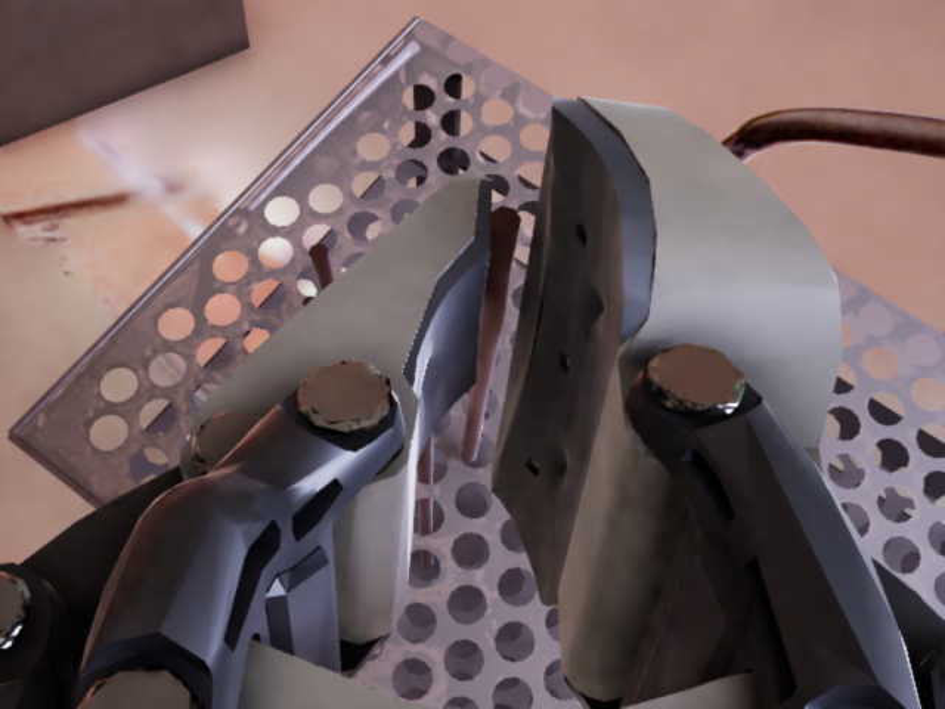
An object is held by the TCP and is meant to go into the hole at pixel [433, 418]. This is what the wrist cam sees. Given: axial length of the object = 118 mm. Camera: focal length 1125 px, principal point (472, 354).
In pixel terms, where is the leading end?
(469, 454)
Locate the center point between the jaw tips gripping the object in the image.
(499, 204)
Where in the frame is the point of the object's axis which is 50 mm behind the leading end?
(478, 389)
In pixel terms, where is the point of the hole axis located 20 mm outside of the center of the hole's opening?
(432, 381)
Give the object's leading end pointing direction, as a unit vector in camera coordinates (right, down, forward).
[-0.04, 0.30, 0.95]
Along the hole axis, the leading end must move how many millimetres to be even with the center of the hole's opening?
3 mm
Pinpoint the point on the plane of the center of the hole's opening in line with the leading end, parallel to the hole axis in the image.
(468, 459)
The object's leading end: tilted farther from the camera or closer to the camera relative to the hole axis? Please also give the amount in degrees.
farther, 7 degrees
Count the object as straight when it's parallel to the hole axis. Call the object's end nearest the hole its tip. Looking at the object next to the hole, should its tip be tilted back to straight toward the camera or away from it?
Its tip should be tilted back toward the camera.
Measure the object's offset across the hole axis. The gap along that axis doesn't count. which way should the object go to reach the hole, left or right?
left
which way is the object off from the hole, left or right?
right
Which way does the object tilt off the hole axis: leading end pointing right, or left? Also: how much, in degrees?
left, 1 degree
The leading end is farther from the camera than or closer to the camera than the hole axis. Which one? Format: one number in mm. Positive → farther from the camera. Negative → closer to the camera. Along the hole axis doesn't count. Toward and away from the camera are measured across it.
-9
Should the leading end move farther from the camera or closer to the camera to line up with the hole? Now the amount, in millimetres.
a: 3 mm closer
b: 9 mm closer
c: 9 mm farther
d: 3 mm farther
c
